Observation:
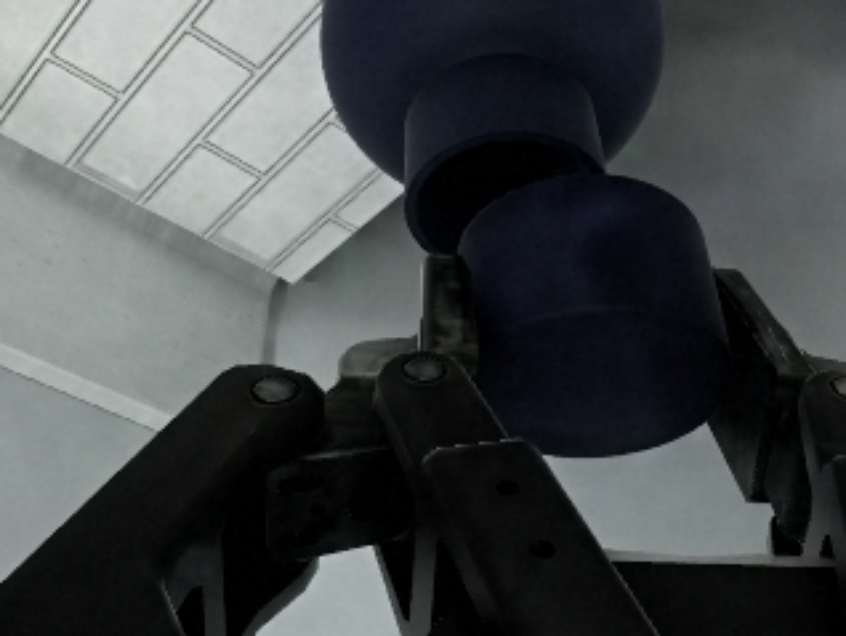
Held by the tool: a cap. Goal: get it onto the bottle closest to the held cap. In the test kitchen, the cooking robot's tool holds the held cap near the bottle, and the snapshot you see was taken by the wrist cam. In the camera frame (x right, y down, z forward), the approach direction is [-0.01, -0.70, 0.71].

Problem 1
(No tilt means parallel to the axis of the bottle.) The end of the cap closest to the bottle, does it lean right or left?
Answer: It leans right.
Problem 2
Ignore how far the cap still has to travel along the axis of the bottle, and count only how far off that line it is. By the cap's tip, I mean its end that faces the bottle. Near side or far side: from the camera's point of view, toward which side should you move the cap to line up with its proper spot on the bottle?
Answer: Near side
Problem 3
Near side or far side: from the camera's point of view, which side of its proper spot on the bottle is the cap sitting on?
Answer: Far side
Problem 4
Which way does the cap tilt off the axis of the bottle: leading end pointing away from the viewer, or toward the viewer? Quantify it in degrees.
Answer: toward, 1°
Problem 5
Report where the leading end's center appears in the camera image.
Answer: (578, 256)
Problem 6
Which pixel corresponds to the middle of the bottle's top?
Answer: (507, 208)
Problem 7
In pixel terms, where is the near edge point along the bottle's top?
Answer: (494, 131)
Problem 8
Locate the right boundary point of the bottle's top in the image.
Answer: (612, 195)
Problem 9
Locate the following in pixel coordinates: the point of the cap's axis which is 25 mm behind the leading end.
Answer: (592, 379)
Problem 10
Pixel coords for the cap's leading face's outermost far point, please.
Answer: (585, 328)
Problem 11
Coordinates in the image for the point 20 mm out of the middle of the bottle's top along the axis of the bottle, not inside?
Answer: (516, 296)
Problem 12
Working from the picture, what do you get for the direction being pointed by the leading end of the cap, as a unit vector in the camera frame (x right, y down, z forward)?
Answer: [0.02, -0.72, 0.69]
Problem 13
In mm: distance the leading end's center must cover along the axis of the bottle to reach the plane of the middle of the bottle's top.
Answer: 8 mm
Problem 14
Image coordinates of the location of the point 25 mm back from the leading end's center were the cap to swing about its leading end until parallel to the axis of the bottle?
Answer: (597, 377)
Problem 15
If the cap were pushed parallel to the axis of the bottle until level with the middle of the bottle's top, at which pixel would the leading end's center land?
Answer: (572, 220)
